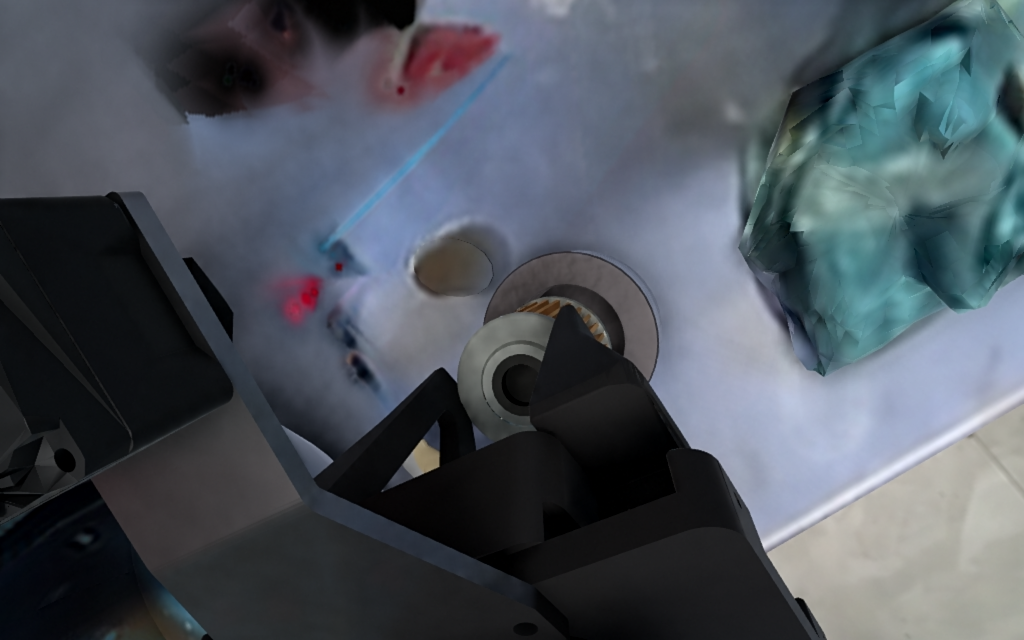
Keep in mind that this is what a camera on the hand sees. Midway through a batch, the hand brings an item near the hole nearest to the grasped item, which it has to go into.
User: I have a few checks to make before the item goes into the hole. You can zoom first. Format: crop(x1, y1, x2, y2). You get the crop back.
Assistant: crop(430, 200, 650, 420)
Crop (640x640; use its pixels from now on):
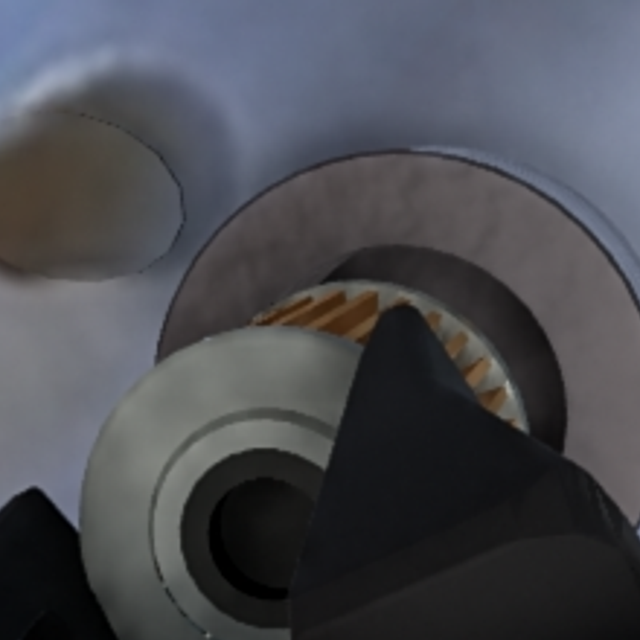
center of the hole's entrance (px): [397, 412]
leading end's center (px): [362, 444]
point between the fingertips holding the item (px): [237, 443]
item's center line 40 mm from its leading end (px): [290, 517]
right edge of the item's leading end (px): [529, 452]
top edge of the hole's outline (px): [399, 244]
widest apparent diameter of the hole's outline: 337 px
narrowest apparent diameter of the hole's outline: 323 px
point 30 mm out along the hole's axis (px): [348, 452]
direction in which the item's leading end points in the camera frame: [0.26, -0.14, 0.95]

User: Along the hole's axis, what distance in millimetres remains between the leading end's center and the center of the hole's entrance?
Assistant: Hard to tell from nearly end-on: roughly 0 to 21 mm. A side view would help.
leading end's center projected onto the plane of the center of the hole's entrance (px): [371, 437]

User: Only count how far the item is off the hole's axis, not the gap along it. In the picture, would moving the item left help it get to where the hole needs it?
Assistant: No

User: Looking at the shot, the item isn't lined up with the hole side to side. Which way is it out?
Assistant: Left

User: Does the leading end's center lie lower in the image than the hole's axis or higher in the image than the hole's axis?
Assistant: lower

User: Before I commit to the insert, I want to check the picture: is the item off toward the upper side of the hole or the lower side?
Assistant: It's off toward the lower side in the picture.
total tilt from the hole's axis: 1.6 degrees
